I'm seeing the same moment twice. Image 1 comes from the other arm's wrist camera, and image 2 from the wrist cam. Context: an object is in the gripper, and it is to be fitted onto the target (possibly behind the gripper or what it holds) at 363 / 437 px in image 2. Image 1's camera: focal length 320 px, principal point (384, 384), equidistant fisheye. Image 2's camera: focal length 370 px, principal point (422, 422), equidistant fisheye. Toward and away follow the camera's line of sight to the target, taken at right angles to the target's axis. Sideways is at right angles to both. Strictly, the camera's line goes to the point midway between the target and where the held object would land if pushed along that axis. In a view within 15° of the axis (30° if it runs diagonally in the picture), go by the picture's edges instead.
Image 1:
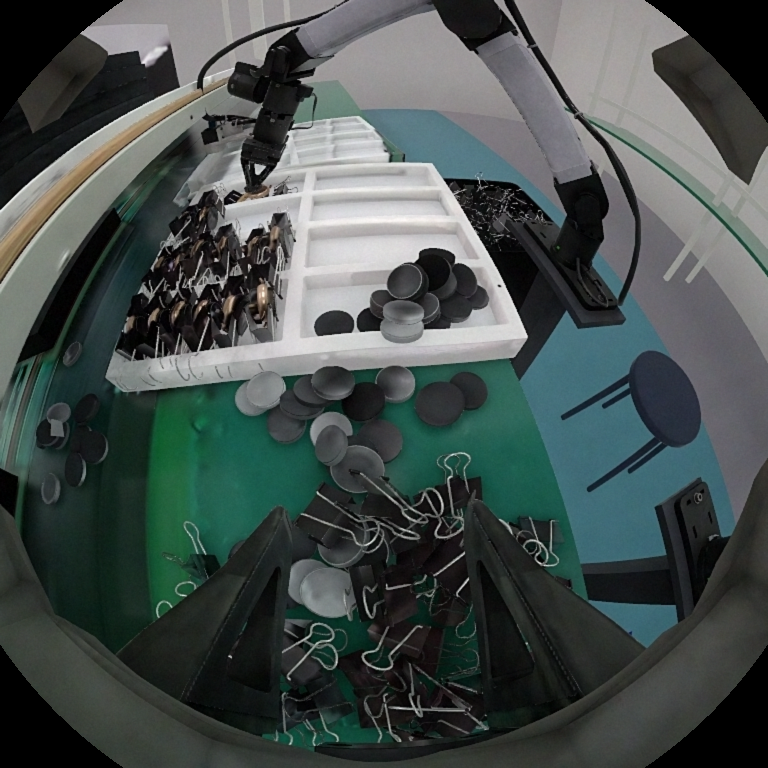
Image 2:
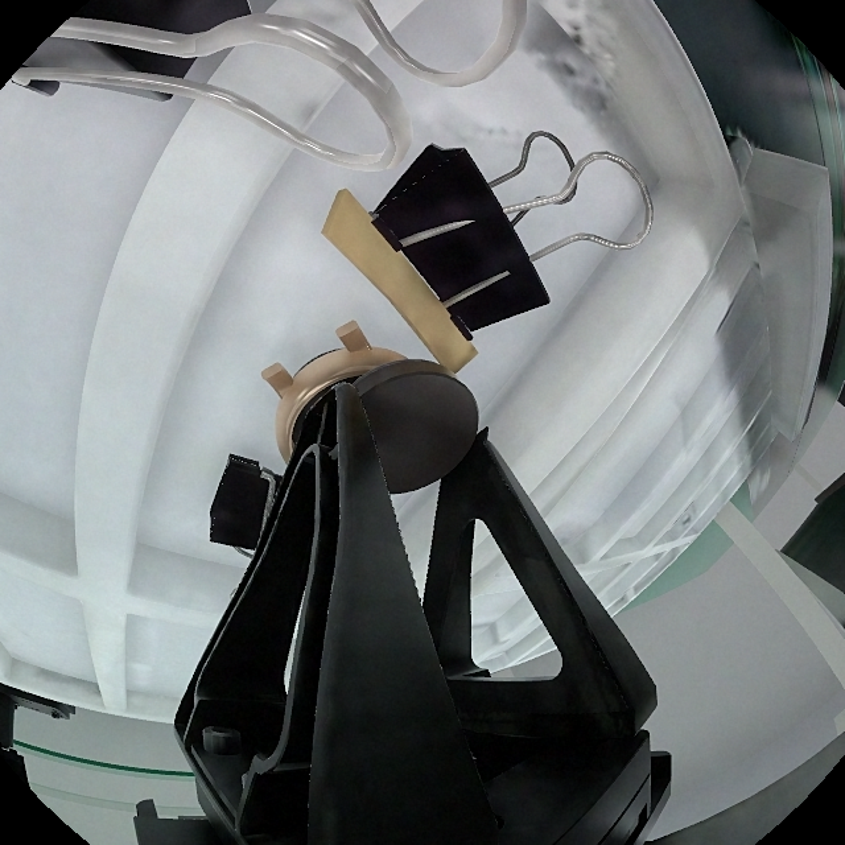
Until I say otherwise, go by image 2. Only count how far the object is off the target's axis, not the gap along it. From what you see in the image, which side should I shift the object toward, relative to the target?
The left
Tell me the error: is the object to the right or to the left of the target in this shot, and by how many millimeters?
To the right, 9.7 millimeters
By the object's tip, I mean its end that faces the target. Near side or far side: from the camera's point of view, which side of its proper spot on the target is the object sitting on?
Near side
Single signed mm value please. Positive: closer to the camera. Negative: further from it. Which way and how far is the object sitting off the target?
1.0
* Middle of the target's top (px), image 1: (257, 190)
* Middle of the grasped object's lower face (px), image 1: (253, 188)
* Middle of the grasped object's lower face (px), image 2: (401, 423)
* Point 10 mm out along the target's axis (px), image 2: (373, 465)
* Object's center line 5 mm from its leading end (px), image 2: (407, 435)
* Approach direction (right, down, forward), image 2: [-0.35, -0.58, 0.74]
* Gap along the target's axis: 2.0 mm
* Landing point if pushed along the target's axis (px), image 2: (398, 418)
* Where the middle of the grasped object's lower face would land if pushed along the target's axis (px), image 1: (254, 189)
